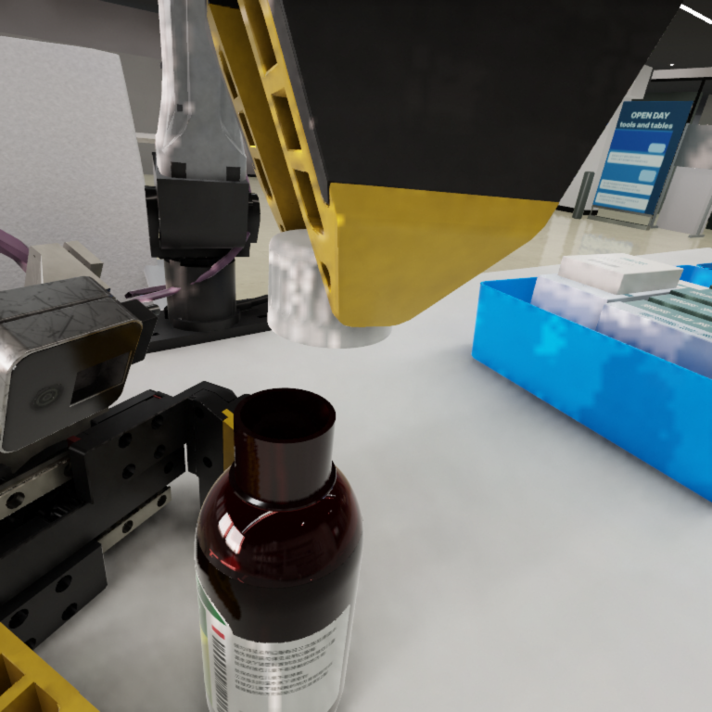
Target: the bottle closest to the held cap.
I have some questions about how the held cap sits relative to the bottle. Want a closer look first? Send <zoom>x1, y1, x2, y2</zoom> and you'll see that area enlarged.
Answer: <zoom>180, 240, 480, 540</zoom>
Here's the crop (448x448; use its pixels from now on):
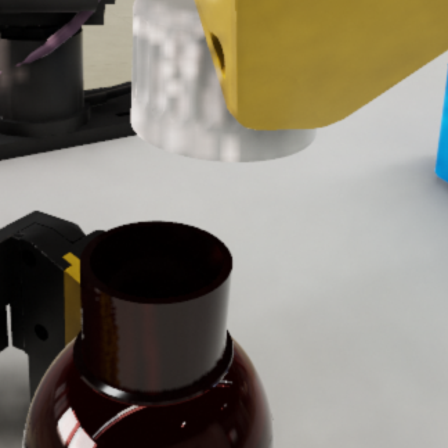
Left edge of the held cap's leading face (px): [131, 119]
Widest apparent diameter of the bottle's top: 153 px
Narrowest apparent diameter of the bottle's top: 83 px

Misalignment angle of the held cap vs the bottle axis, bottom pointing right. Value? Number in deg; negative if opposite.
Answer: 0

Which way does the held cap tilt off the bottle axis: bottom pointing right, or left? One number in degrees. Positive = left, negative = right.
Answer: 0

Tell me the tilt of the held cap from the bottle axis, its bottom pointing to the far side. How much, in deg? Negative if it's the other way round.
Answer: -1
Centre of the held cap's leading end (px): [224, 124]
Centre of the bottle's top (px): [157, 258]
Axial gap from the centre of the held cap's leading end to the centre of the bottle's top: 23 mm

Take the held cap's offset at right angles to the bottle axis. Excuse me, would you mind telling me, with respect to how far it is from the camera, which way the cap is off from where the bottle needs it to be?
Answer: Too far from the camera

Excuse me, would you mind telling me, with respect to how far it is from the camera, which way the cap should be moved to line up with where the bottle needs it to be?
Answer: Nearer the camera
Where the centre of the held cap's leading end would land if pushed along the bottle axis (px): [215, 248]
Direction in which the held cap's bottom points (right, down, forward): [-0.08, 0.90, 0.42]
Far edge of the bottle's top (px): [162, 220]
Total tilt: 1 degree
